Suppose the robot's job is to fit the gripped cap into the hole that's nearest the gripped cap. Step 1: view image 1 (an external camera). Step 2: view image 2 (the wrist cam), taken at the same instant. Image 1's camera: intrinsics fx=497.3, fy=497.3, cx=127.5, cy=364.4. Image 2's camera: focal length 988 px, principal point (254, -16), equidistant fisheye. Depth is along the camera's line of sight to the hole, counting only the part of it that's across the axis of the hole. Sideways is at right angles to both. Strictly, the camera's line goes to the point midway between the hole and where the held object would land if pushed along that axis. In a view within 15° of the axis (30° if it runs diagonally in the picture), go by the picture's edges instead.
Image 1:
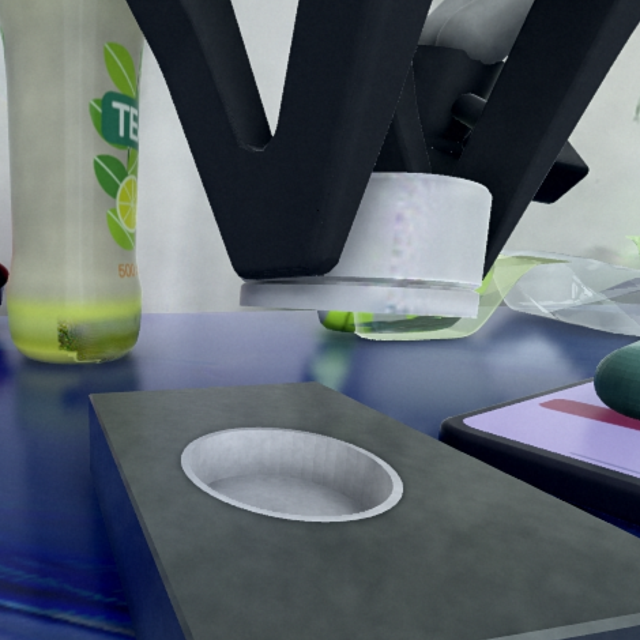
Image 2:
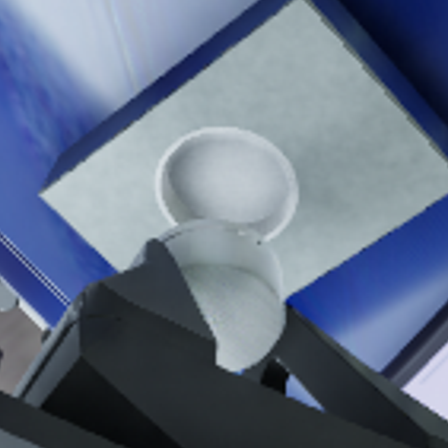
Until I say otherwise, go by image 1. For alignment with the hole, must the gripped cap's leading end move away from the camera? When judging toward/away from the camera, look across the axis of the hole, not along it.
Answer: yes
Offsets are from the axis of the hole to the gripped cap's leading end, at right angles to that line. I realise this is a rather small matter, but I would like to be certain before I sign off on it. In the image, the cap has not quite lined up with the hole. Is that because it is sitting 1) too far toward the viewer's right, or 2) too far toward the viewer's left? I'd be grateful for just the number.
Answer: 1
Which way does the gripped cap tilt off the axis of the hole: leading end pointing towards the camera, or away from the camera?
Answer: towards
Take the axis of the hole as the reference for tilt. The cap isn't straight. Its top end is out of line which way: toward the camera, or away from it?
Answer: away
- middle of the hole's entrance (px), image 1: (285, 465)
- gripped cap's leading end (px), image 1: (347, 311)
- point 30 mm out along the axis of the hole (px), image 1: (301, 280)
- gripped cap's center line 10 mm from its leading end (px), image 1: (355, 240)
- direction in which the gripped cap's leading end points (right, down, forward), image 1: [-0.05, 0.99, 0.13]
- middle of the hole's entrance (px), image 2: (225, 190)
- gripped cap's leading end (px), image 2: (211, 277)
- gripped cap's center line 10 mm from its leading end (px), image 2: (210, 305)
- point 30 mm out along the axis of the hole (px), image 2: (209, 263)
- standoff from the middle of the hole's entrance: 26 mm
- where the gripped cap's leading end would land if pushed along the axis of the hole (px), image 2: (224, 215)
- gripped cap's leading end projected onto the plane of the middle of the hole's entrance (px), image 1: (329, 475)
